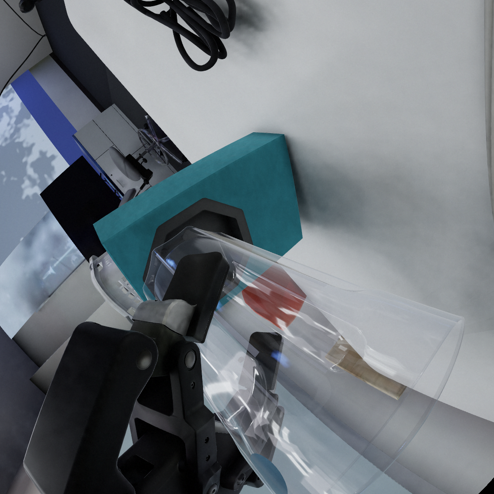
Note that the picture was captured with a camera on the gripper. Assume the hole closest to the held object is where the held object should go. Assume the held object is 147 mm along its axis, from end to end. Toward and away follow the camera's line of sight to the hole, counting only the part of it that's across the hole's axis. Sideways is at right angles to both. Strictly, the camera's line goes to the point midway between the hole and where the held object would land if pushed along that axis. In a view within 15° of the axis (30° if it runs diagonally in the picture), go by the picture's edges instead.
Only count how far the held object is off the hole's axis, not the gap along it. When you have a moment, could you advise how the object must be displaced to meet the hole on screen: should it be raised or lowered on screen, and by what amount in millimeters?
Raised, 13.0 mm
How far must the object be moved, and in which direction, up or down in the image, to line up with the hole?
13.0 mm up
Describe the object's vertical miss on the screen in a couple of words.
Too far down
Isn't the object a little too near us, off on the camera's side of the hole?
Yes
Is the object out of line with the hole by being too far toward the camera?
Yes
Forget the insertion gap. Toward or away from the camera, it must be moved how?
Away from the camera
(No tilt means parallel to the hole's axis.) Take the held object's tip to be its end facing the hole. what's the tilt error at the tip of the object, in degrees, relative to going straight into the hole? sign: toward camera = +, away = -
-1.6°
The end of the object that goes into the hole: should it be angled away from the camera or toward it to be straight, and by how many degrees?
Toward the camera, 1.6°
